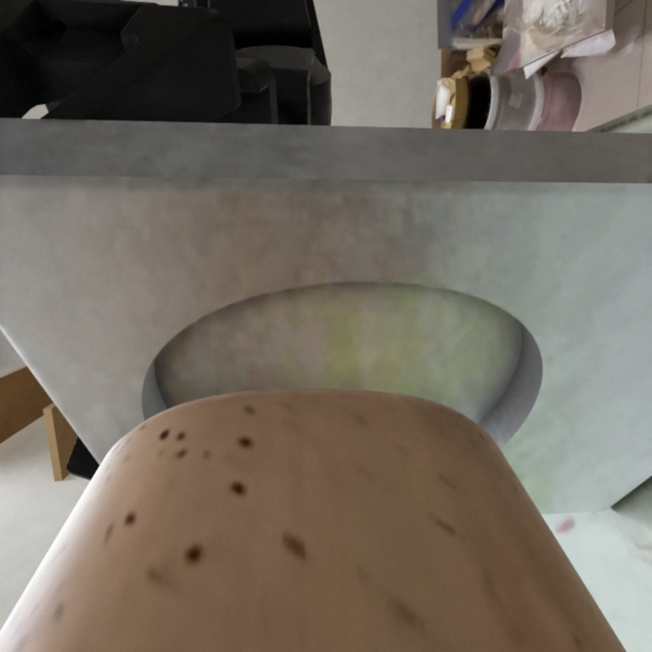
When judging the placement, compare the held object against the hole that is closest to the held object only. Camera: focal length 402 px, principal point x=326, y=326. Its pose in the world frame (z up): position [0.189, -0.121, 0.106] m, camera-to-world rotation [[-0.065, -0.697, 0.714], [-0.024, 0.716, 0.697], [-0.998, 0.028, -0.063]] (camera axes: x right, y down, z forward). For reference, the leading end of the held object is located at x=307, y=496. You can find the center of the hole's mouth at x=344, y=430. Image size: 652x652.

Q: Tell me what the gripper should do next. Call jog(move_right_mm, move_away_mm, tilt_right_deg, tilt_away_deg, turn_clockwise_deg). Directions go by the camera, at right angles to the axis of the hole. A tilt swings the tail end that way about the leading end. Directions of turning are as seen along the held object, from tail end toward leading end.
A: jog(9.0, -3.0, 1, 2, 0)
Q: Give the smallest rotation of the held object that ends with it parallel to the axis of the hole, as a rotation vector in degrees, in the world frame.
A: [0, -1, -2]
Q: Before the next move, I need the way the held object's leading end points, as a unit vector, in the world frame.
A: [1.00, 0.03, -0.02]
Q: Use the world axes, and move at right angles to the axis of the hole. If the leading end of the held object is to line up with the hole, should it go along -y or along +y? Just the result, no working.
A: -y
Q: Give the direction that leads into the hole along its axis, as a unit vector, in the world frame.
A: [1.00, 0.00, 0.00]
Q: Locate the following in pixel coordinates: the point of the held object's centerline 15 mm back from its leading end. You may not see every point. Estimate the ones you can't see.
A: x=308, y=578
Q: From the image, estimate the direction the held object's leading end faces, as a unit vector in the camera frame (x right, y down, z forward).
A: [-0.05, -0.68, 0.73]
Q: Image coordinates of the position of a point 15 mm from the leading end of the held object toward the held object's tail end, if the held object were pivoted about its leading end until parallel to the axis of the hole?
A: x=309, y=579
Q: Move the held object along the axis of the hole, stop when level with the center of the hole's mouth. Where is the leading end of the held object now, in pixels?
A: x=305, y=439
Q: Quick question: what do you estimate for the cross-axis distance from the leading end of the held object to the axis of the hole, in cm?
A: 0.95
